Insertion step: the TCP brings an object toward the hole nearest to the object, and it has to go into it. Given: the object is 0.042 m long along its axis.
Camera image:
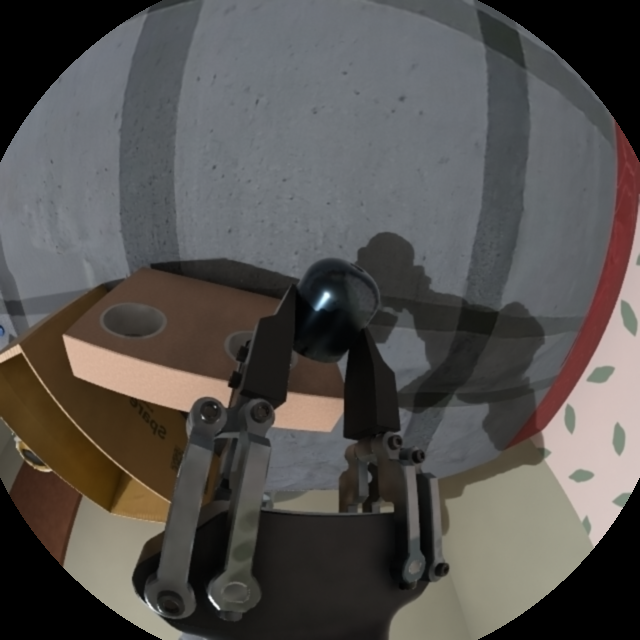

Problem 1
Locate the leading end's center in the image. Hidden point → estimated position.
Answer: (310, 338)
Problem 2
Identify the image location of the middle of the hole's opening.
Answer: (261, 349)
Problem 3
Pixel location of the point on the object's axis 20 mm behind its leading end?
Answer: (331, 307)
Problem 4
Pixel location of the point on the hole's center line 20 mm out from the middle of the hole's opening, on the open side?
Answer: (270, 319)
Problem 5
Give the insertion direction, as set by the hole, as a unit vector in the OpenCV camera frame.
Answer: [-0.34, 0.84, 0.42]
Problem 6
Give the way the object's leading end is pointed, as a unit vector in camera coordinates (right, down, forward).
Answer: [-0.50, 0.76, 0.43]
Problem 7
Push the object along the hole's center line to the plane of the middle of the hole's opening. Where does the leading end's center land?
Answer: (297, 371)
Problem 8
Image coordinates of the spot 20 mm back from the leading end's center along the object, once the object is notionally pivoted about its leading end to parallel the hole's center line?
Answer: (324, 303)
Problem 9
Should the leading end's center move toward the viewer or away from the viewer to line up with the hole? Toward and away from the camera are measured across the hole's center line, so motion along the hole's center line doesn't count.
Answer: Away
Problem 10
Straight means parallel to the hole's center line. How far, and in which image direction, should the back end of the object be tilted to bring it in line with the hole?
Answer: 10° to the left
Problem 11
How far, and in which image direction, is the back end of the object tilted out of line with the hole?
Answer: 10° to the right
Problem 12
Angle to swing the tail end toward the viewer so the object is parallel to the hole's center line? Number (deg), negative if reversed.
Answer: -2
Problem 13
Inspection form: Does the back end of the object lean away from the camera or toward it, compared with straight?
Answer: The back end leans 2° toward the camera.
